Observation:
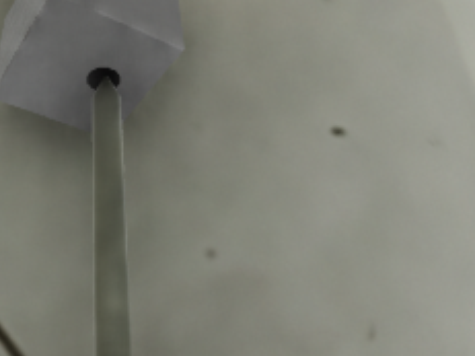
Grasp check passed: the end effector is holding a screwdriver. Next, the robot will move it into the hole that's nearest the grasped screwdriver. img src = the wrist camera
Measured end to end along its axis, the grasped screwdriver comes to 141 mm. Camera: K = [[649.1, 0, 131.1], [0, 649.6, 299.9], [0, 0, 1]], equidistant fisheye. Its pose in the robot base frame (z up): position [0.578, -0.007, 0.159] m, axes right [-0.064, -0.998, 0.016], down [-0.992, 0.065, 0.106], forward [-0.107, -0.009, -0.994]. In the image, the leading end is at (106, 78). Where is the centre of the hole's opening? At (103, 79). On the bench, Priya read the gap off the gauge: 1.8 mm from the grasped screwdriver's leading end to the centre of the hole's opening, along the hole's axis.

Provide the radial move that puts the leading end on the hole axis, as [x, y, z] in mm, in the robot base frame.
[-1.0, 0.6, -1.5]

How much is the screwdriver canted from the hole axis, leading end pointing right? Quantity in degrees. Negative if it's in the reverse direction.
-1

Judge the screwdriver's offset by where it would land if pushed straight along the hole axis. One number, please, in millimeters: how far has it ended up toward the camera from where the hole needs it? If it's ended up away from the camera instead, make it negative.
+1.9 mm

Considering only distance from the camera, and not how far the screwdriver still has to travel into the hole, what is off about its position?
It is too close to the camera

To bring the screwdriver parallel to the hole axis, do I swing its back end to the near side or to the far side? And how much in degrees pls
2° to the far side

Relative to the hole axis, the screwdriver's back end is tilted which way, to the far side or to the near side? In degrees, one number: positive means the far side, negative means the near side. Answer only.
-2

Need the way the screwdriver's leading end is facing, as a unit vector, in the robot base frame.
[0.80, -0.02, -0.60]
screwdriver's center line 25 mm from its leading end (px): (108, 180)
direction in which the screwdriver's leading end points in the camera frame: [-0.04, -0.86, 0.51]
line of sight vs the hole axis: 42°
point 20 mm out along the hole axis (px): (102, 159)
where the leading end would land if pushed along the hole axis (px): (106, 72)
